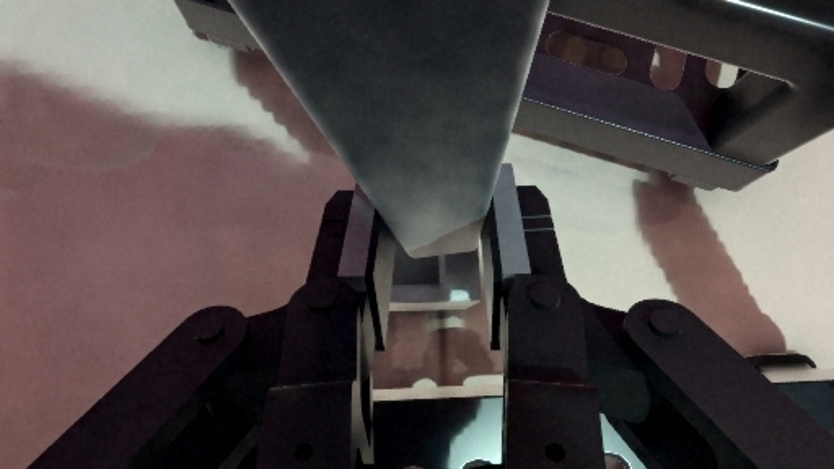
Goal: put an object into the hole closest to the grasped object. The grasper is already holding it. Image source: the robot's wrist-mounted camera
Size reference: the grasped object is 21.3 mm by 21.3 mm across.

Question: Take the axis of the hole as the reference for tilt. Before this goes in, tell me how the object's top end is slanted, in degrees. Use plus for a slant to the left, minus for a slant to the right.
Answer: +5°
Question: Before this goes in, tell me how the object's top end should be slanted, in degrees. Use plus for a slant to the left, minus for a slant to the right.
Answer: -5°
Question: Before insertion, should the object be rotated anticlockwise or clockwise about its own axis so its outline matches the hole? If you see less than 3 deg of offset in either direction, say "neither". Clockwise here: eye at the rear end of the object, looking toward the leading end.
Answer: clockwise
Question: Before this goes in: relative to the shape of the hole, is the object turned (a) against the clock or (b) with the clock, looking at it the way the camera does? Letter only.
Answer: a
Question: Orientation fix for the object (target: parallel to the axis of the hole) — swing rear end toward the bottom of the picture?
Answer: no
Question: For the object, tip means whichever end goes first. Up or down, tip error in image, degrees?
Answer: Up 2°
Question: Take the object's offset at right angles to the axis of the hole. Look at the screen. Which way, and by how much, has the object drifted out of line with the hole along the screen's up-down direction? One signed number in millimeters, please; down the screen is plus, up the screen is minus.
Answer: -7.7 mm
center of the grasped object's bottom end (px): (439, 220)
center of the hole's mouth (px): (409, 249)
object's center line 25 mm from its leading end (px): (436, 204)
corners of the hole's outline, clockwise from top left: (373, 215), (443, 214), (445, 284), (374, 285)
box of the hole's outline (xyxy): [373, 214, 445, 285]
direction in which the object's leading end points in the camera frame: [0.06, 0.14, 0.99]
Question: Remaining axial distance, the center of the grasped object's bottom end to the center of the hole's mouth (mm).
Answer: Hard to tell from nearly end-on: probably 0 to 16 mm. A look from the side would settle it.
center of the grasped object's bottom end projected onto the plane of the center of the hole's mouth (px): (437, 225)
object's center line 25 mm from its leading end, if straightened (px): (445, 201)
